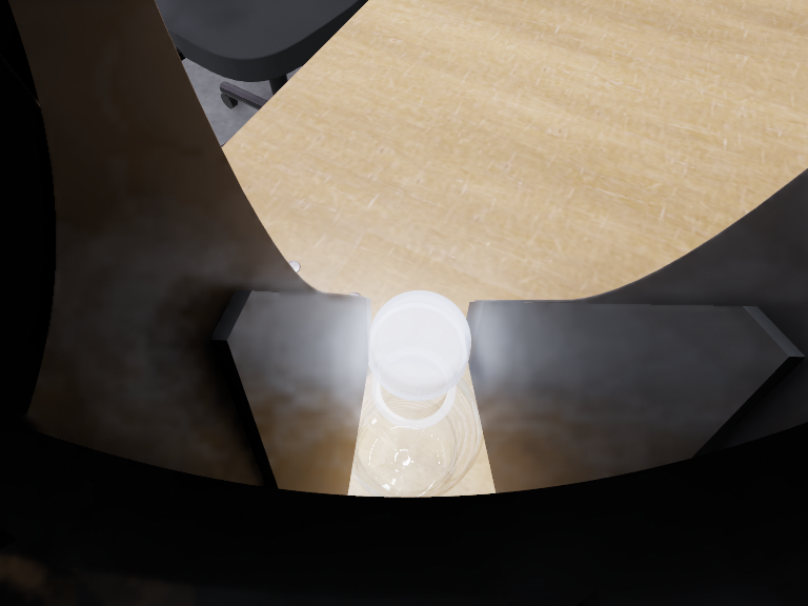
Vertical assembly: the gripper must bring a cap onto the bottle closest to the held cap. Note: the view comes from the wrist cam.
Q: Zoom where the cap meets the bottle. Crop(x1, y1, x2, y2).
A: crop(310, 270, 520, 480)
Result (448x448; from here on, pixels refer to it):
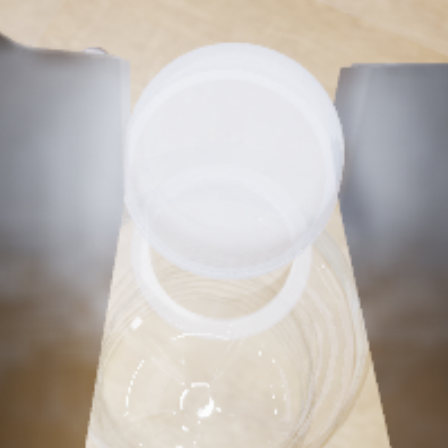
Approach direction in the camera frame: [-0.02, 0.47, 0.88]
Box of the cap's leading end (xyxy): [120, 69, 336, 280]
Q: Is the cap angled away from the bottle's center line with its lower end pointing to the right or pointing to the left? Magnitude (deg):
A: Left, 2 degrees
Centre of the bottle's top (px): (221, 246)
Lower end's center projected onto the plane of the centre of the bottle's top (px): (218, 249)
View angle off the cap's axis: 15 degrees
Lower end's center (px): (229, 170)
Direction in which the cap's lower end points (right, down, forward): [-0.04, 0.35, 0.94]
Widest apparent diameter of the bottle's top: 184 px
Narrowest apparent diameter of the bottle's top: 176 px
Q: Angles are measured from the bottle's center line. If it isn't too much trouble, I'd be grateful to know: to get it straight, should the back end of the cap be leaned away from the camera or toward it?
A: Away
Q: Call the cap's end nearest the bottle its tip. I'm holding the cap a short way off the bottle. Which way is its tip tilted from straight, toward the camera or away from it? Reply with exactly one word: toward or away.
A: away
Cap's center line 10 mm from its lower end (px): (234, 149)
